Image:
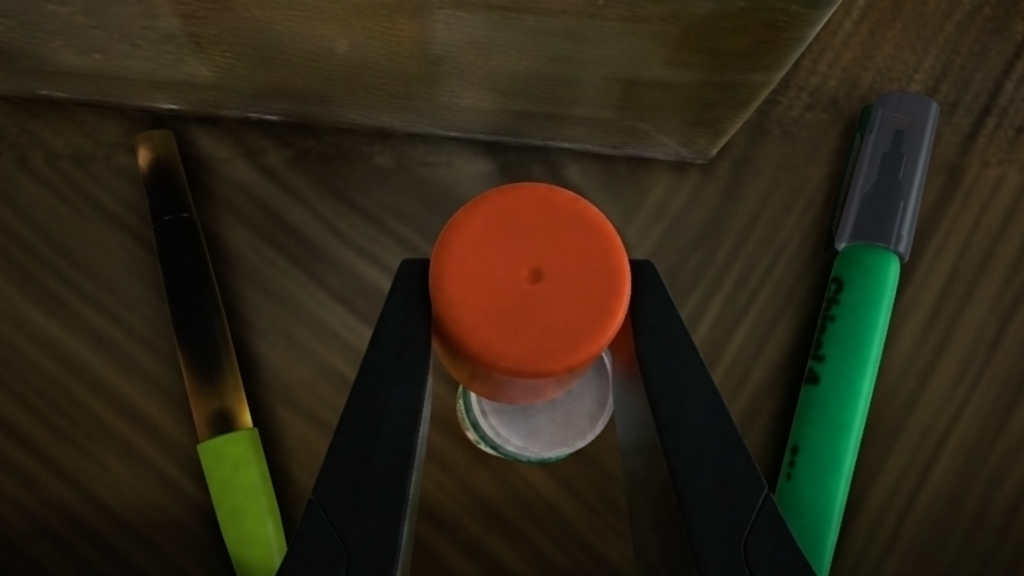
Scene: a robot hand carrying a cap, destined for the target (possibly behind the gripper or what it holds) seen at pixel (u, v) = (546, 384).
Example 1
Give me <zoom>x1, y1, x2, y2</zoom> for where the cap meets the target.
<zoom>330, 80, 780, 530</zoom>
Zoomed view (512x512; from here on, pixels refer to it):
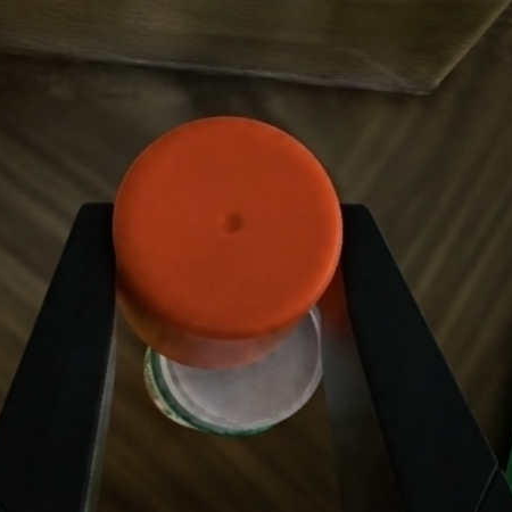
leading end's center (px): [213, 270]
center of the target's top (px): [246, 345]
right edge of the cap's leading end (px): [313, 271]
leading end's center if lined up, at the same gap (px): [257, 340]
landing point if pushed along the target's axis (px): [206, 282]

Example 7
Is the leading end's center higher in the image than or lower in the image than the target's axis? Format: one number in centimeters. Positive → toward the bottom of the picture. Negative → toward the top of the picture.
-0.9

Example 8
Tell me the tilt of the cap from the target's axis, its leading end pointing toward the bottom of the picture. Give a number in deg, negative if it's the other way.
6
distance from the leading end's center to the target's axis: 1.1 cm
